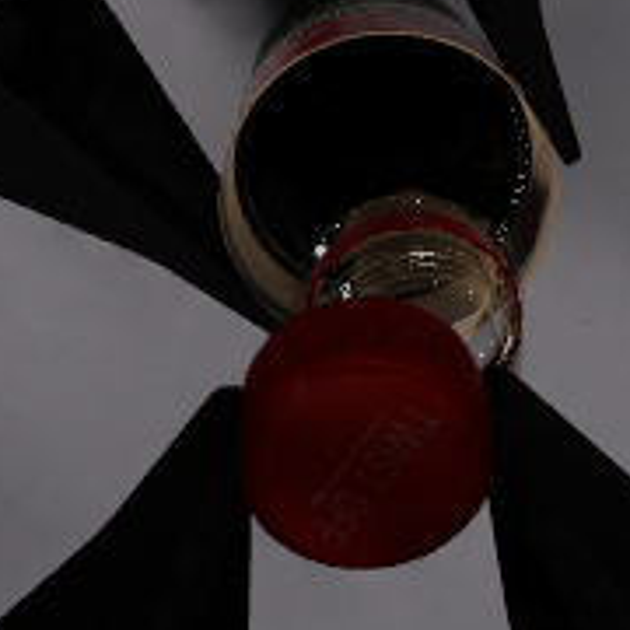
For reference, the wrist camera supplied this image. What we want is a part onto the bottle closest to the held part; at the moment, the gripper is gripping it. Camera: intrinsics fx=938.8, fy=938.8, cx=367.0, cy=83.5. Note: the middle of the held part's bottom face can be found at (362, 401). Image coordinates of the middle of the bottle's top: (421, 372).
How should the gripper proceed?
Tilt the part's rear end 2° toward the viewer, pivoting on its leading end. Move the part 7.6 mm to the right and 2.2 mm toward the viewer. Then slide it straight on.
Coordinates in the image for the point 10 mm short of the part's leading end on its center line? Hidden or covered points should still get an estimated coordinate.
(367, 456)
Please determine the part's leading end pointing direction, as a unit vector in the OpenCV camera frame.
[-0.06, -0.29, 0.96]
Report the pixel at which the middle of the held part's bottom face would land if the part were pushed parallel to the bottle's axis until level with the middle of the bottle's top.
(362, 396)
